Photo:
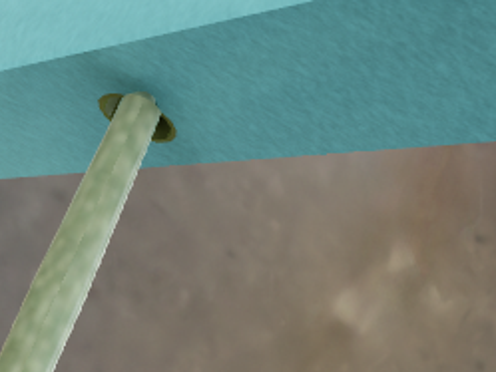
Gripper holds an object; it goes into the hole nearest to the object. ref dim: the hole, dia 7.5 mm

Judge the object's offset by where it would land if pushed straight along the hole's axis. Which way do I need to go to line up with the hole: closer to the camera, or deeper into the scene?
Deeper into the scene.
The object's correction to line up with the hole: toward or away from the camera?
Away
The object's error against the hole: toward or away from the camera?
Toward
